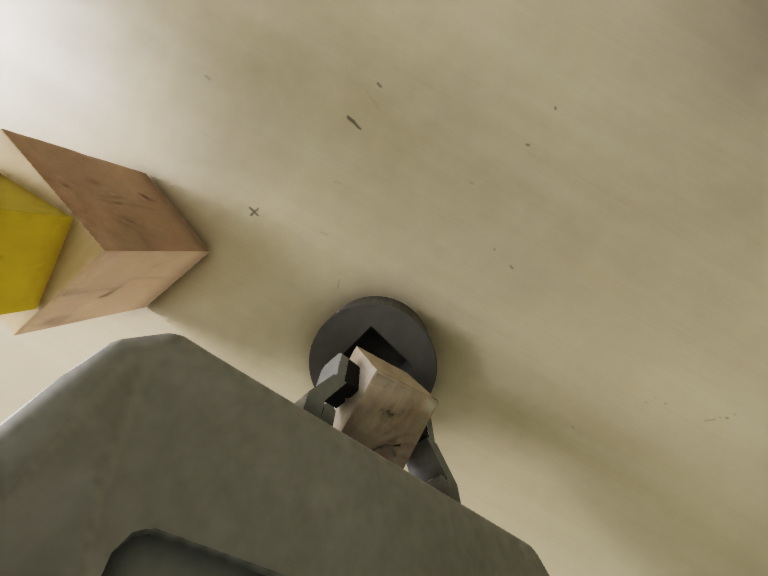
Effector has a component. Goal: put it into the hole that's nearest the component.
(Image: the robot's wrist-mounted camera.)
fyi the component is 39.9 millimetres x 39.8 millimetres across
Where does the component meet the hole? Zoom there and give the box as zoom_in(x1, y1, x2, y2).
zoom_in(280, 280, 460, 460)
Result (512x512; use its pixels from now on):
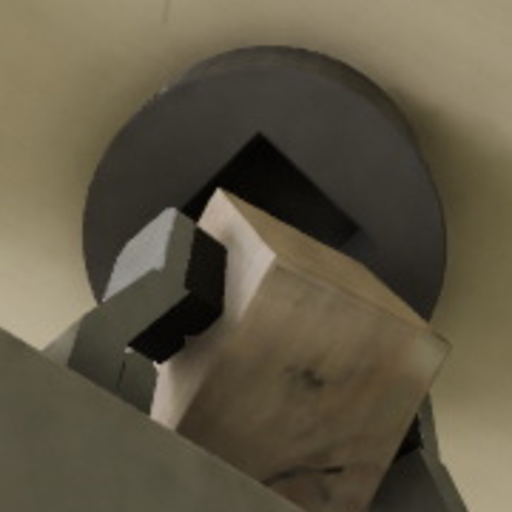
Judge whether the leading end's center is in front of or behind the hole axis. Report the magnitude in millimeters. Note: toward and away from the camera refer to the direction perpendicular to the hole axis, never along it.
Behind, 1 mm
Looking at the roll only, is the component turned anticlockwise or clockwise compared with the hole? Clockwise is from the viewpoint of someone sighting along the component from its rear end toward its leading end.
Anticlockwise
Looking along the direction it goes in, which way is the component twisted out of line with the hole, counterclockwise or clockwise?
It's twisted 11° counterclockwise out of line.
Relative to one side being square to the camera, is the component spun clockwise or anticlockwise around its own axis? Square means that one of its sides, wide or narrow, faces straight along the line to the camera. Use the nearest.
Anticlockwise
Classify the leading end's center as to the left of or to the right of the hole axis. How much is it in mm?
0 mm
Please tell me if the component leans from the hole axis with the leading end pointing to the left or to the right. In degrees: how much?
Left, 21°
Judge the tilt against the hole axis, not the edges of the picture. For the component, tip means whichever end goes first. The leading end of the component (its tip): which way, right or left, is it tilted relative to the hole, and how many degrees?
Left, 21°
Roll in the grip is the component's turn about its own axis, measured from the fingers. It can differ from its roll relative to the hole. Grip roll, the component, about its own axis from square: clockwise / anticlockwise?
Anticlockwise
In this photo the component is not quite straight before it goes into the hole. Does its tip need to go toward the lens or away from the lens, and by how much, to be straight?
Toward the lens, 9°
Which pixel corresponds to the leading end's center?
(245, 308)
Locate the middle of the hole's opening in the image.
(261, 247)
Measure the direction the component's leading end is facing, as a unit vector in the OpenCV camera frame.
[-0.33, -0.07, 0.94]
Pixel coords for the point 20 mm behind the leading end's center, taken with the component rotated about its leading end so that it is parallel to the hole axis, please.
(232, 360)
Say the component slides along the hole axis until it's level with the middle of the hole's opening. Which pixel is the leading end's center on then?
(260, 249)
